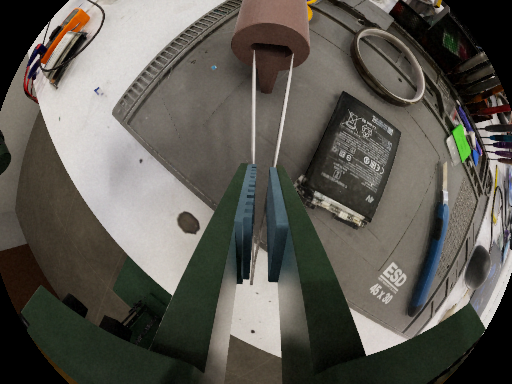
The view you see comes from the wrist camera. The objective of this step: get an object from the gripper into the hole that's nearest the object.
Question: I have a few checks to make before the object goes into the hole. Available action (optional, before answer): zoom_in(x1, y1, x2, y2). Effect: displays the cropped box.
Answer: zoom_in(190, 0, 380, 190)
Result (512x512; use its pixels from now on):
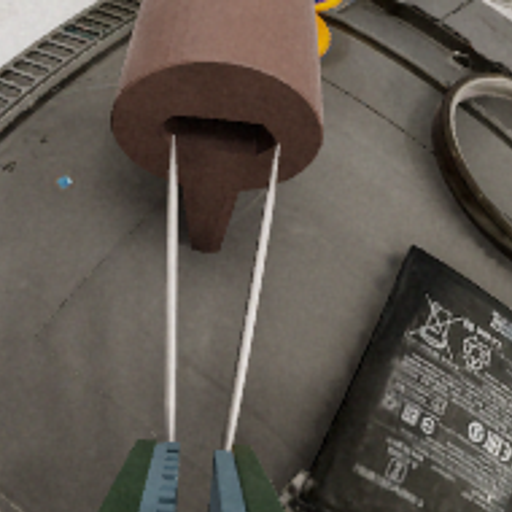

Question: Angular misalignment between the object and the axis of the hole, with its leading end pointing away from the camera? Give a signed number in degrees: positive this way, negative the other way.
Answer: -16

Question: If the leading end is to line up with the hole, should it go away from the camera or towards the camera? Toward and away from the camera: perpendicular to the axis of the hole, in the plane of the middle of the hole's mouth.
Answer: Away

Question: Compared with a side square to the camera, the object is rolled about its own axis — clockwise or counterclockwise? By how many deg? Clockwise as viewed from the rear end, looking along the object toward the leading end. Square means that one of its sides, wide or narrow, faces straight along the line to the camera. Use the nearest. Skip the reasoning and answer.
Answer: Clockwise, 1°

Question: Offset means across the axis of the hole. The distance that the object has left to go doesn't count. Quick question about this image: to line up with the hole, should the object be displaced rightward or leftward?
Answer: It should be displaced leftward.

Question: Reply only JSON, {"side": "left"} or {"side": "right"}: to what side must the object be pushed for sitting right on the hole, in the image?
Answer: {"side": "left"}
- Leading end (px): (225, 139)
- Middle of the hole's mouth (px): (216, 135)
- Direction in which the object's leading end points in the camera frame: [0.09, -0.95, -0.31]
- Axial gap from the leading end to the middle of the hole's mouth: 3 mm
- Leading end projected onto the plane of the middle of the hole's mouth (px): (226, 127)
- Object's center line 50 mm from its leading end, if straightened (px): (201, 398)
